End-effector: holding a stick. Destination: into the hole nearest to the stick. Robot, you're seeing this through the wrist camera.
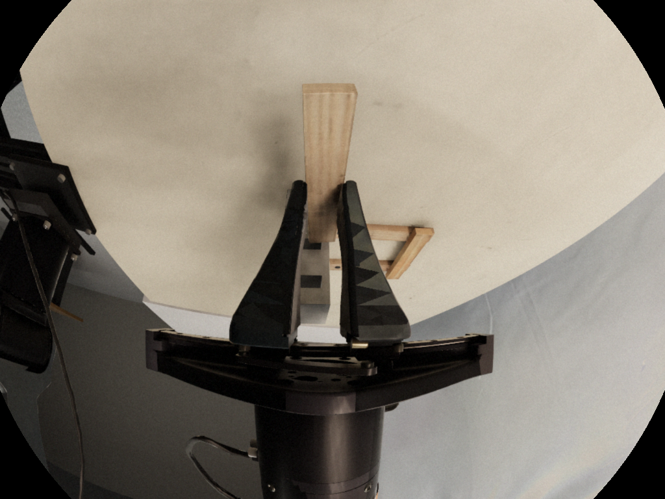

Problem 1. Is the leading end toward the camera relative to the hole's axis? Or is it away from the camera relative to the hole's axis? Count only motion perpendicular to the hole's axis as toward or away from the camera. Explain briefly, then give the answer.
Leading end at [321, 238], hole at [308, 243]
Gap along the axis ≈ 3.4 mm
Pushed straight in, it lands at [321, 240]
Its miss has a component of 3.8 px away from the camera
Scale that way ≈ 1.25 px/mm
Offset = 3.8 / 1.25 = 3.0 mm
=> Away
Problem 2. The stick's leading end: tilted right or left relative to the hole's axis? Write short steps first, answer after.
Leading end at [321, 238]
50 mm back along its center line: [323, 193]
If it were straight, that would be at [326, 186]
The difference has a component of 2.6 px left
At about 1.97 px/mm, that's 2.6 / 1.97 = 1.3 mm
Its back end leans asin(1.3 / 50) = 1° that way, so its leading end points right
=> Right
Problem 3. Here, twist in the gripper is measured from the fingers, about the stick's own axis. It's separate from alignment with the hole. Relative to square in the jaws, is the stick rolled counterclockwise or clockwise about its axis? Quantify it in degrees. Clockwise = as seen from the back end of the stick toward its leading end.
Counterclockwise, 6 degrees
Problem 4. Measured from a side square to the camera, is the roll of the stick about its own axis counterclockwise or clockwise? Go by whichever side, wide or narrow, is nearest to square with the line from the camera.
Counterclockwise
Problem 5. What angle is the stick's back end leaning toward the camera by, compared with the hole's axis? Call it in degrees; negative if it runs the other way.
6
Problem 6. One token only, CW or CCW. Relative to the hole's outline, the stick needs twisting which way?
CW
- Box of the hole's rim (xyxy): [293, 238, 322, 249]
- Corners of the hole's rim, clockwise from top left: [294, 238], [322, 238], [322, 249], [293, 249]
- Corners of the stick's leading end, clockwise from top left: [308, 234], [334, 232], [335, 242], [309, 243]
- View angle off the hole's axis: 31 degrees
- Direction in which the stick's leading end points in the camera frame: [-0.06, 0.41, 0.91]
